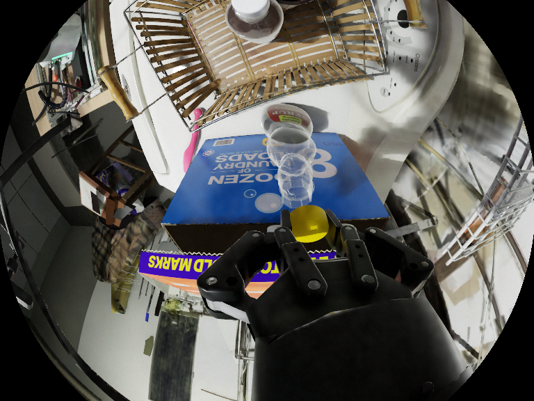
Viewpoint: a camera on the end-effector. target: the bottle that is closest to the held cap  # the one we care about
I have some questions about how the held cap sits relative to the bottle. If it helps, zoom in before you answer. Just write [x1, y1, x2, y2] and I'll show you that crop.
[250, 150, 350, 250]
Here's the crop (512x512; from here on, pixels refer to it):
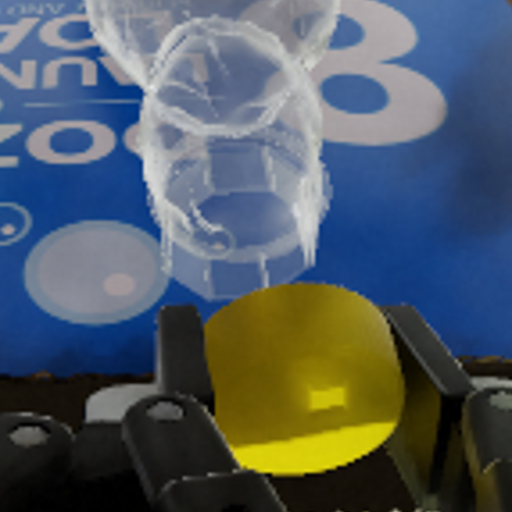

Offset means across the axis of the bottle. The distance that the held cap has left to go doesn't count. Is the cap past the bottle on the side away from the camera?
Yes

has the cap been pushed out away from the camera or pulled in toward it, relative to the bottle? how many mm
pushed out away from the camera, 8.1 mm

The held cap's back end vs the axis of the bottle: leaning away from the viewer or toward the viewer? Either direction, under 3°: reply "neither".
neither

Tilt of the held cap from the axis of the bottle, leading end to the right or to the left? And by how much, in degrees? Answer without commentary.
Left, 1°

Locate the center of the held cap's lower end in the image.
(292, 351)

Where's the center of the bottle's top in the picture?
(240, 246)

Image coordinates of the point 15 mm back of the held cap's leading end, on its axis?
(304, 419)

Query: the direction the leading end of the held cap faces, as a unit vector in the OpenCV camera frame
[0.01, -0.68, 0.73]

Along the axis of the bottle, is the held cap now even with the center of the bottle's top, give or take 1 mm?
No

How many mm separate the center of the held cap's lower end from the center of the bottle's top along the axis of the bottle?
19.9 mm

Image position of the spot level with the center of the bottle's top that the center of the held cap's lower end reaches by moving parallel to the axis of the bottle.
(278, 271)

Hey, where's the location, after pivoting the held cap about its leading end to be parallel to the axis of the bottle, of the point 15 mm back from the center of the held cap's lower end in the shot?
(303, 420)
